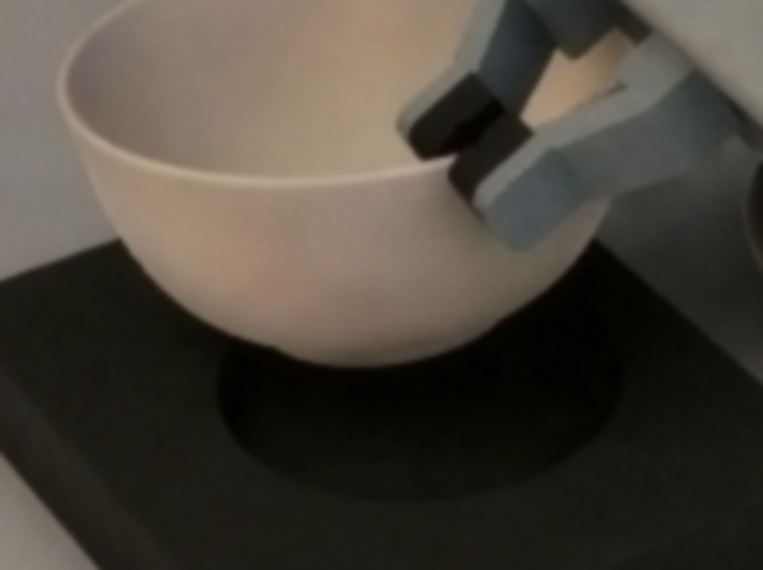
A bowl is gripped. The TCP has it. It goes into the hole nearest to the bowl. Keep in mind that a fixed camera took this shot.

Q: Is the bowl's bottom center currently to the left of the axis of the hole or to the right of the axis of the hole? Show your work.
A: Bottom at (383, 303), hole at (420, 376)
Gap along the axis ≈ 10.6 mm
Pushed straight in, it lands at (386, 345)
Its miss has a component of 31.8 px to the left
Scale that way ≈ 4.84 px/mm
Offset = 31.8 / 4.84 = 6.6 mm
=> Left
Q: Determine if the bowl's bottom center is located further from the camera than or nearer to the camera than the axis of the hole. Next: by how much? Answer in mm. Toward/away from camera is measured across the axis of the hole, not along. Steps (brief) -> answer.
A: Bottom at (383, 303), hole at (420, 376)
Gap along the axis ≈ 10.6 mm
Pushed straight in, it lands at (386, 345)
Its miss has a component of 33.1 px further from the camera
Scale that way ≈ 2.84 px/mm
Offset = 33.1 / 2.84 = 11.7 mm
=> 11.7 mm further
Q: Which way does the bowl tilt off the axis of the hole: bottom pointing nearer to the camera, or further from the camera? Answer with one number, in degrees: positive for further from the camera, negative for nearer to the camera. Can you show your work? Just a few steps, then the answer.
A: Bottom at (383, 303)
50 mm back along its center line: (356, 85)
If it were straight, that would be at (369, 99)
The difference has a component of 16.7 px further from the camera
At about 2.65 px/mm, that's 16.7 / 2.65 = 6.3 mm
Its tail end leans asin(6.3 / 50) = 7° that way, so its bottom points nearer to the camera
=> -7
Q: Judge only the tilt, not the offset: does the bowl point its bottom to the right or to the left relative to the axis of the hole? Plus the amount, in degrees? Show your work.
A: Bottom at (383, 303)
50 mm back along its center line: (356, 85)
If it were straight, that would be at (369, 99)
The difference has a component of 12.4 px to the left
At about 5.01 px/mm, that's 12.4 / 5.01 = 2.5 mm
Its tail end leans asin(2.5 / 50) = 3° that way, so its bottom points to the right
=> 3° right
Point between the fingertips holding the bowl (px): (448, 194)
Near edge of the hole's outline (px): (429, 501)
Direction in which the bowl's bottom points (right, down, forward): [0.08, 0.88, 0.46]
